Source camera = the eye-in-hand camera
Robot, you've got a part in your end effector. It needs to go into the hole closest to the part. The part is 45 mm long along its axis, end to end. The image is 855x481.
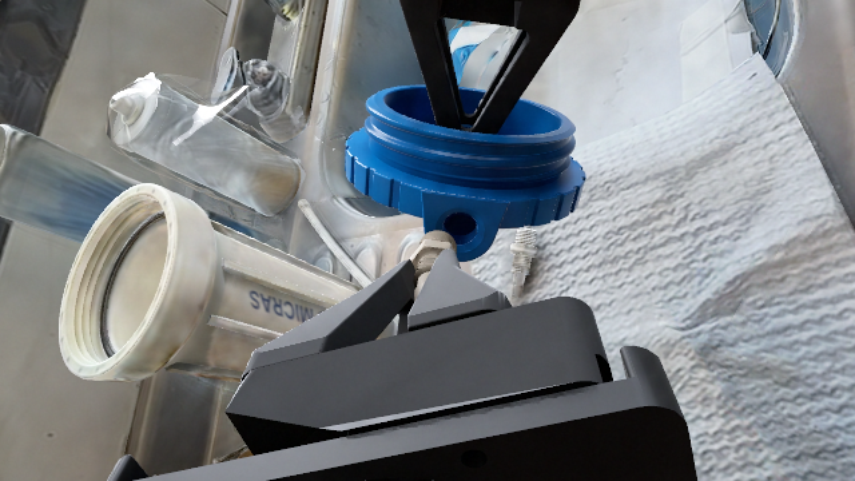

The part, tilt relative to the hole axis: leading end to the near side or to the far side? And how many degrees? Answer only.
Far side, 4°

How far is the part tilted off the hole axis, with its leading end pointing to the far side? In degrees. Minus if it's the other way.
4

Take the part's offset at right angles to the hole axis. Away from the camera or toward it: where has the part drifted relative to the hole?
Toward it

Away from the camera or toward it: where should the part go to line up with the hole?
Away from it

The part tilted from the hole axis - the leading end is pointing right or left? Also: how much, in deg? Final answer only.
Right, 2°

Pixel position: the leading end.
(438, 247)

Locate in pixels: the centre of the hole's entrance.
(459, 230)

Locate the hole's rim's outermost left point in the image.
(437, 229)

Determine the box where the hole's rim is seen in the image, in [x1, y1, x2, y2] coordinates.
[437, 210, 482, 250]

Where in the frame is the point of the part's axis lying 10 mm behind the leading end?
(435, 258)

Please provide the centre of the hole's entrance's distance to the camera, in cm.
23.7 cm

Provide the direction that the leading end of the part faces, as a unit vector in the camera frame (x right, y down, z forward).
[0.10, -0.36, 0.93]

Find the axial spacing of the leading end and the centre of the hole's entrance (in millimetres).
22.5 mm

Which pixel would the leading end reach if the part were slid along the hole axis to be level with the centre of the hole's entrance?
(440, 221)

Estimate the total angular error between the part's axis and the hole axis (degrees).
4°
